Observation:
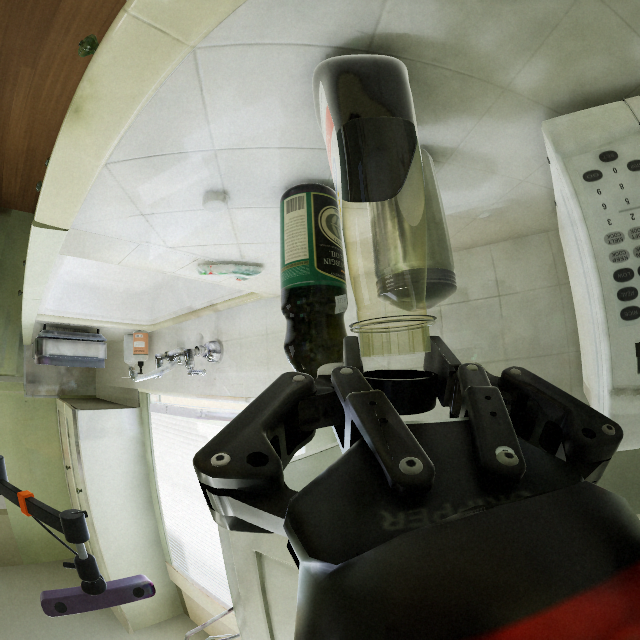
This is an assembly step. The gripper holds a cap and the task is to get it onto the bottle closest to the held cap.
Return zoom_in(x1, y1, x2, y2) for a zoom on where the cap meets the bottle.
zoom_in(320, 320, 450, 450)
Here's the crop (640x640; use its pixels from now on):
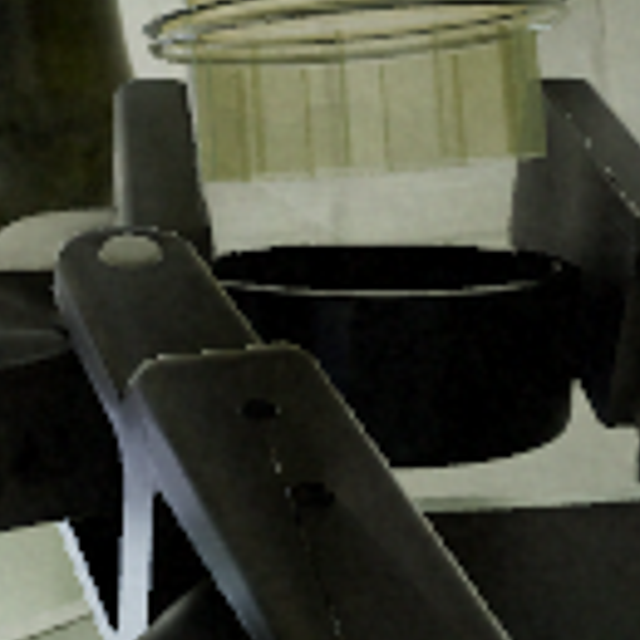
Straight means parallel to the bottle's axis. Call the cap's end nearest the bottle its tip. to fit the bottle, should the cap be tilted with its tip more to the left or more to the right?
left
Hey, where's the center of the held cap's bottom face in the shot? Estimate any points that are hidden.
(377, 264)
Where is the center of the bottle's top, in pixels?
(371, 171)
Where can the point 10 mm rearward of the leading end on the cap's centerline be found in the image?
(375, 363)
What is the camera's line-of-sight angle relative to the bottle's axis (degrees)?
88 degrees
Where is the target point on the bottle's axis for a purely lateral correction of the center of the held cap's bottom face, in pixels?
(377, 264)
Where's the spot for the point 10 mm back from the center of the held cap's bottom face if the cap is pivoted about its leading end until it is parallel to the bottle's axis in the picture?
(384, 365)
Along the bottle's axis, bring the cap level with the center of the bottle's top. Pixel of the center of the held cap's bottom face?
(371, 170)
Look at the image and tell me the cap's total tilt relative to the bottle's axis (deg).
8 degrees
